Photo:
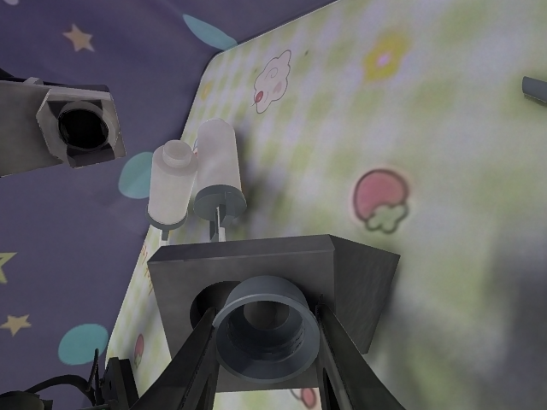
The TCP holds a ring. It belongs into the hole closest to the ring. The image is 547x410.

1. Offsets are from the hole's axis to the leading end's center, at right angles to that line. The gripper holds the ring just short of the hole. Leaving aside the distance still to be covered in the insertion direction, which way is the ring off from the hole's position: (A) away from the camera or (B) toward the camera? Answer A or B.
B
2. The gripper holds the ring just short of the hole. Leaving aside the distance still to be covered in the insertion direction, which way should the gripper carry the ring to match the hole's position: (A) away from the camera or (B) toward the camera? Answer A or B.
A
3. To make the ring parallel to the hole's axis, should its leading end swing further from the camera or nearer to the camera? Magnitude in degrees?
0°
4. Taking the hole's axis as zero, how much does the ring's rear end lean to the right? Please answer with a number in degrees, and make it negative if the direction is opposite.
1
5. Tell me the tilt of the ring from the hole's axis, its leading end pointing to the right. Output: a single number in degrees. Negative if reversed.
-1
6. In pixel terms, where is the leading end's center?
(266, 310)
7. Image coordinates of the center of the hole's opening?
(233, 318)
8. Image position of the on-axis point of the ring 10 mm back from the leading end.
(265, 329)
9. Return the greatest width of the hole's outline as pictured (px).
89 px
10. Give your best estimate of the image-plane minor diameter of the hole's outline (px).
72 px
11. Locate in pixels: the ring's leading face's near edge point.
(272, 274)
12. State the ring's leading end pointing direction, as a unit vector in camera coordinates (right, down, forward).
[0.00, -0.30, 0.95]
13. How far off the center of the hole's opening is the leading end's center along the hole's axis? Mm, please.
1.3 mm
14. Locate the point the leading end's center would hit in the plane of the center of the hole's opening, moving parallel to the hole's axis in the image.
(266, 307)
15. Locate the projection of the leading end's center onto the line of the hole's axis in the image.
(233, 321)
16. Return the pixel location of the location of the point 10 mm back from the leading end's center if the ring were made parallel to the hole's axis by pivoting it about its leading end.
(265, 330)
